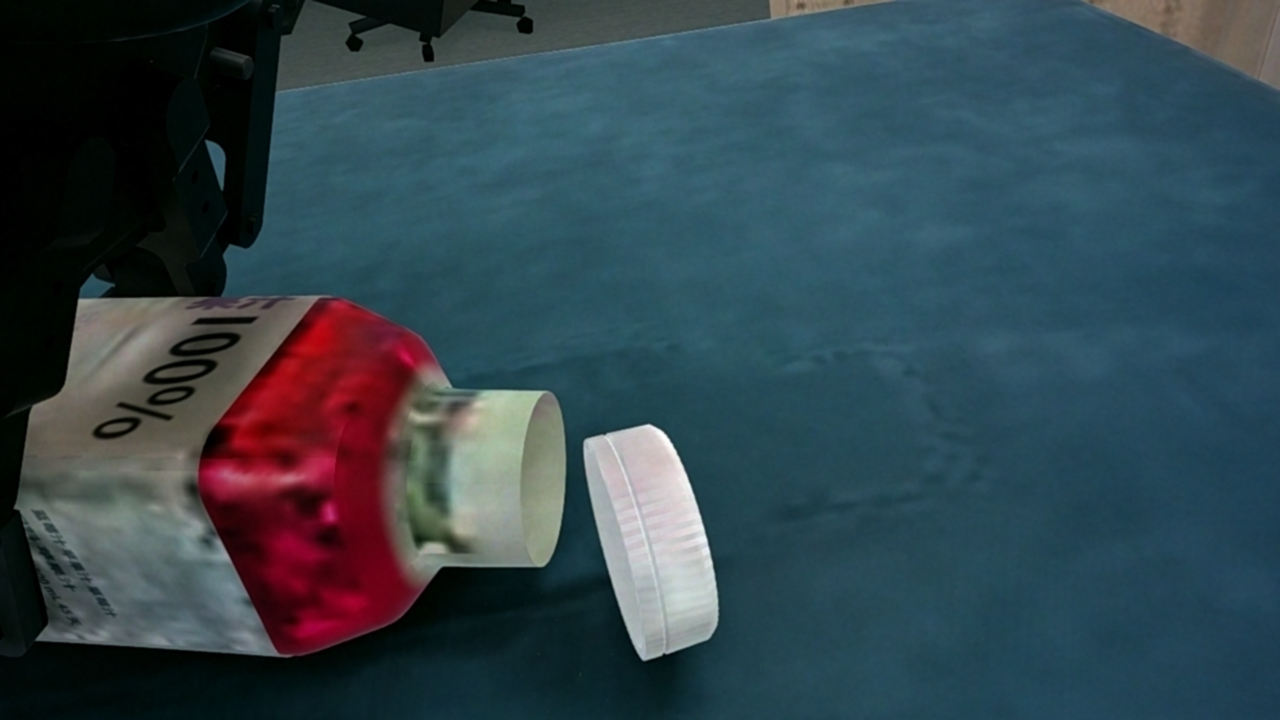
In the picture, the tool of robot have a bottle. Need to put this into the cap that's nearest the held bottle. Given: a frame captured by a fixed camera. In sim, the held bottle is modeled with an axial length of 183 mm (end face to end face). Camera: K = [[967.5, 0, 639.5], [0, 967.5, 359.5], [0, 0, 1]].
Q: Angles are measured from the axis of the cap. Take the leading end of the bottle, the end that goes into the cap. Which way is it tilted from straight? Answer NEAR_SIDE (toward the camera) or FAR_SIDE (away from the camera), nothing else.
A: NEAR_SIDE

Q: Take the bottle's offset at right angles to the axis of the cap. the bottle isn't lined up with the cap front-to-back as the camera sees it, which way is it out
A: back, away from the camera

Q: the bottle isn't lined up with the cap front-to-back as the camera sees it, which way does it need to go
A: forward, toward the camera

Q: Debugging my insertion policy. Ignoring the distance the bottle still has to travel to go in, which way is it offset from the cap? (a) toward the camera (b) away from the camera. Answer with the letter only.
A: b

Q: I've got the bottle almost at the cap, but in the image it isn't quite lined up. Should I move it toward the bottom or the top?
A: bottom

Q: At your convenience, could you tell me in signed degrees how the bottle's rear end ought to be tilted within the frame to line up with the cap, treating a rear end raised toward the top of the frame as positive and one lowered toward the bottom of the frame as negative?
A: -16°

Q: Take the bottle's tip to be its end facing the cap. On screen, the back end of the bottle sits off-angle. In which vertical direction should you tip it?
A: Down
